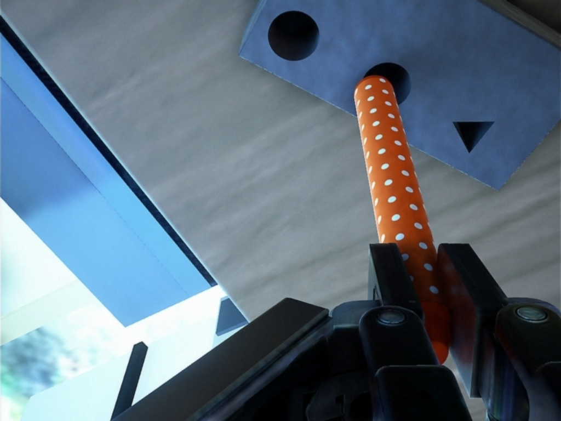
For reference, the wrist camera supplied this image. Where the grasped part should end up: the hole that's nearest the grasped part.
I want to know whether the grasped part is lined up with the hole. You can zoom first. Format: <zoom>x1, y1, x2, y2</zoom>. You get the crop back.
<zoom>290, 30, 450, 190</zoom>
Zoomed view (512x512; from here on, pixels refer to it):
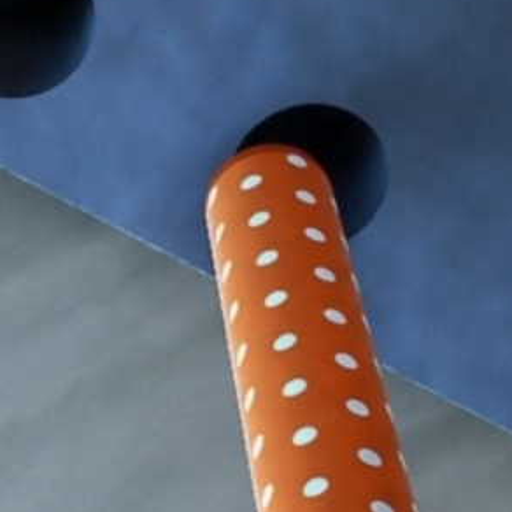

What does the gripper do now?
Tilt the grasped part's back end 7 degrees towards the camera, pivoting on its leading end. Move the grasped part 0.49 cm right and 0.18 cm away from the camera. Then guide it straight in.
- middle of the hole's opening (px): (308, 179)
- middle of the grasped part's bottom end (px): (267, 196)
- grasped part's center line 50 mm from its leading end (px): (326, 469)
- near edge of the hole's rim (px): (294, 105)
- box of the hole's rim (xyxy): [228, 103, 388, 251]
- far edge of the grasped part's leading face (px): (277, 248)
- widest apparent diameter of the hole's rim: 162 px
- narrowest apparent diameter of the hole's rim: 145 px
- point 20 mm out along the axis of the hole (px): (324, 255)
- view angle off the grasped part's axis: 32 degrees
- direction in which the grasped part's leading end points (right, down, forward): [-0.01, -0.65, 0.76]
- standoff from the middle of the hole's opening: 0.64 cm
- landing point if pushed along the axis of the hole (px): (263, 173)
